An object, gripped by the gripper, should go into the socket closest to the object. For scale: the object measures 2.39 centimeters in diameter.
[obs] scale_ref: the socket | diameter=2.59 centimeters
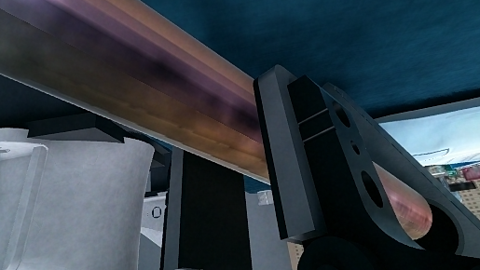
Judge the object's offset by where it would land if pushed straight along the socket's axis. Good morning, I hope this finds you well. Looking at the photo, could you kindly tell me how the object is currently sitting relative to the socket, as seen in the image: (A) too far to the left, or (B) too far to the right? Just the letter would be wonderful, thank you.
A
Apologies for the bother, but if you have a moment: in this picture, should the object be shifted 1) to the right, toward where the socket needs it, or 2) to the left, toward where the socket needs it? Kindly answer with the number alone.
1
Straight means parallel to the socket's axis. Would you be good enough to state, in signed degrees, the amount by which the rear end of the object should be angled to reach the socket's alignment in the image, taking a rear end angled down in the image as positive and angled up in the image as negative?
+13.9°
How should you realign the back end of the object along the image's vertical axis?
Tilt it down
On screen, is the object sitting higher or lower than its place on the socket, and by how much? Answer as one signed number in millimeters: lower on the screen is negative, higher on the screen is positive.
+7.7 mm
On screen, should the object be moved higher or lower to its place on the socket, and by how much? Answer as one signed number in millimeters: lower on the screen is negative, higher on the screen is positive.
-7.7 mm
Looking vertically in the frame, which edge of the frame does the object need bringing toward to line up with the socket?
The bottom edge
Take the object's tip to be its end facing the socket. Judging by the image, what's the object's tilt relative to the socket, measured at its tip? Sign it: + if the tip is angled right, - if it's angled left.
5.1°
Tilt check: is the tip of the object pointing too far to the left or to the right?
right
